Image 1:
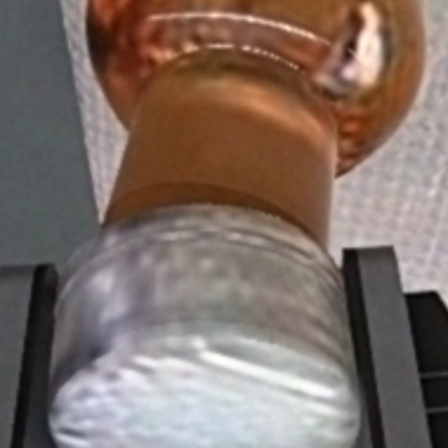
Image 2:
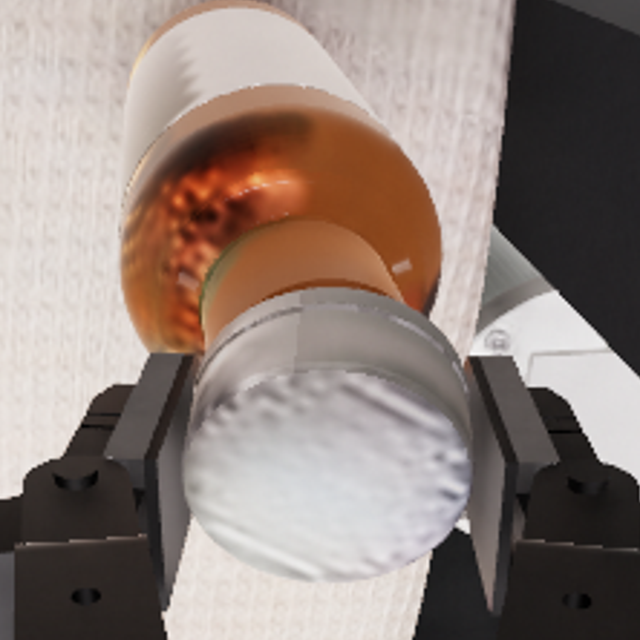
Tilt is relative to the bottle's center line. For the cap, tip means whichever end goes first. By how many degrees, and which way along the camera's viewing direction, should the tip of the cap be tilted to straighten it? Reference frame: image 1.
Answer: 8° toward the camera
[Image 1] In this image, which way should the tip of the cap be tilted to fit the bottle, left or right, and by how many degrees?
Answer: Right, 10 degrees
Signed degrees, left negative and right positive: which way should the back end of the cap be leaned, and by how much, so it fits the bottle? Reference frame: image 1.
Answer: -10°
